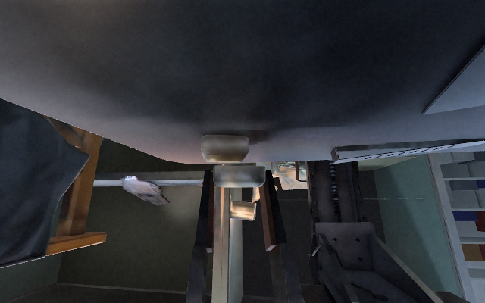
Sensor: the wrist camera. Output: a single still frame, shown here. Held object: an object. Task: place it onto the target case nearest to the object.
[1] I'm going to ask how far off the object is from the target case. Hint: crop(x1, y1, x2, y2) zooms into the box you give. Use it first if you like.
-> crop(180, 90, 320, 230)
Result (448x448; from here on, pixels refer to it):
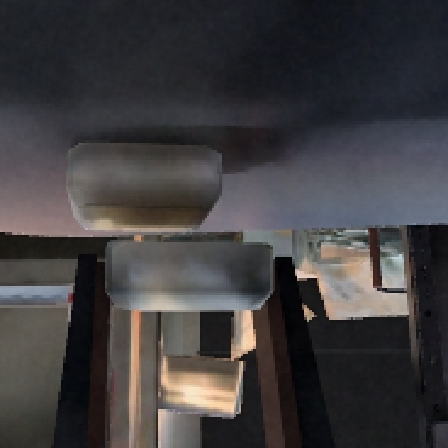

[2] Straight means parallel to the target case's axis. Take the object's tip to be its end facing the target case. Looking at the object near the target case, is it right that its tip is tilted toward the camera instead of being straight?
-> Yes

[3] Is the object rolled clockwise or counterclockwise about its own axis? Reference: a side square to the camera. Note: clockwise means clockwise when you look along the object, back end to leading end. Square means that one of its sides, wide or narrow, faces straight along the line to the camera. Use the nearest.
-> Clockwise

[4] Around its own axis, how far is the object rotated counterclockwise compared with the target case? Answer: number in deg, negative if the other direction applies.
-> 1

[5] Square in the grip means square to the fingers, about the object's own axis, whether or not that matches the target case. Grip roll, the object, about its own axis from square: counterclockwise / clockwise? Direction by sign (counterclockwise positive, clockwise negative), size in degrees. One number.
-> 0

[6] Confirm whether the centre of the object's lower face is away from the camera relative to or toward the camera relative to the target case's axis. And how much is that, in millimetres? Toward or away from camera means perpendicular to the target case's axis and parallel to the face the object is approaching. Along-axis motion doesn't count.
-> Hard to tell from this view: probably between 10.0 mm toward and 1.0 mm away. I'd look again from closer, or from another side.

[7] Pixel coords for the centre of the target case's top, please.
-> x=142, y=220

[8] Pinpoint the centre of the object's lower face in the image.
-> x=185, y=243

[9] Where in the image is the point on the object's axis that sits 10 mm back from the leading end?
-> x=184, y=289

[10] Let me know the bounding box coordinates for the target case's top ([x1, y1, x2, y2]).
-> [73, 204, 215, 233]

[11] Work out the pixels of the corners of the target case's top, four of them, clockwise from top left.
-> x=73, y=204, x=215, y=207, x=197, y=233, x=80, y=231

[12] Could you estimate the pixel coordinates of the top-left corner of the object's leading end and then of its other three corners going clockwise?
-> x=105, y=240, x=278, y=243, x=246, y=245, x=110, y=242

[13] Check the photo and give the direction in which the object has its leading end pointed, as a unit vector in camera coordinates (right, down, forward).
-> [0.01, -1.00, 0.09]

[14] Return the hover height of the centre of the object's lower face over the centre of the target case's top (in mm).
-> 6.8 mm

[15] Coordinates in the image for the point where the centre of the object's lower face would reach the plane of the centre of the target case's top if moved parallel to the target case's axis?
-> x=185, y=212

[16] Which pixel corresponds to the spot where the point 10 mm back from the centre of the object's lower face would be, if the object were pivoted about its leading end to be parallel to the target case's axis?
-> x=185, y=288
